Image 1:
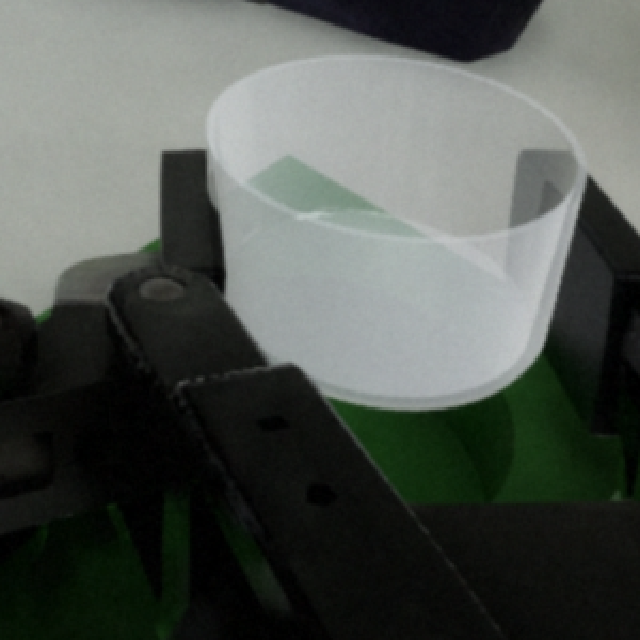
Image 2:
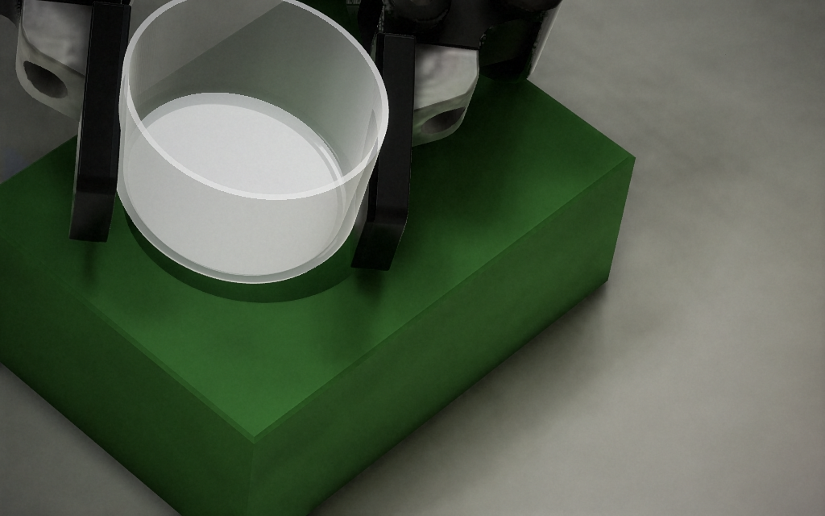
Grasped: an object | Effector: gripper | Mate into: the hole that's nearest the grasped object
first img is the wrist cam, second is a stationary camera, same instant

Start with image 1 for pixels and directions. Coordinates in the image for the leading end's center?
[373, 306]
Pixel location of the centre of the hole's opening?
[340, 393]
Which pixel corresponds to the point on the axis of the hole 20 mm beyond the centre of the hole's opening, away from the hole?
[366, 284]
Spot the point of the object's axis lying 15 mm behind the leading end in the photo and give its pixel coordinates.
[383, 214]
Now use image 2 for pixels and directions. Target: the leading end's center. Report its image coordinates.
[233, 189]
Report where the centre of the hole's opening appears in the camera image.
[250, 206]
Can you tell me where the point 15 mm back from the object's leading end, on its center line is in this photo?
[245, 136]
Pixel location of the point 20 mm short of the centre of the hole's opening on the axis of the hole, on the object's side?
[257, 128]
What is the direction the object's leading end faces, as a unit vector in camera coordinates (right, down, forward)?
[-0.18, 0.59, 0.79]
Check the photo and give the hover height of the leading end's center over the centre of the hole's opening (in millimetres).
10.6
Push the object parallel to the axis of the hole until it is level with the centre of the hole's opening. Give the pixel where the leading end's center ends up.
[230, 229]
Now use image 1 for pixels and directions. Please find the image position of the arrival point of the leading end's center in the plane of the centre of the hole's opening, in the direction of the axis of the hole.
[359, 361]
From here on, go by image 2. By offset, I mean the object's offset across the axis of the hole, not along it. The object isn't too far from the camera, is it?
No, it isn't.
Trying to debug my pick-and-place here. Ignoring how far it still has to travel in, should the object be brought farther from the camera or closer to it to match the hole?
Farther
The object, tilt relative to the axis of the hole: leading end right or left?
left
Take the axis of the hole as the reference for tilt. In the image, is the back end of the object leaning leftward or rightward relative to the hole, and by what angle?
Rightward, 4.9°
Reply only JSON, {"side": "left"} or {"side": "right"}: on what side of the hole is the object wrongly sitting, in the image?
{"side": "left"}
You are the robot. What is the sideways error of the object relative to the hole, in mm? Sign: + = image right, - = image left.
-3.2 mm
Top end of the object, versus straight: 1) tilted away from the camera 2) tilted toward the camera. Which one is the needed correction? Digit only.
1
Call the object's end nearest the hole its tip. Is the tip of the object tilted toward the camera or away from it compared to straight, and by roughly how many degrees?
Away from the camera, 5.0°
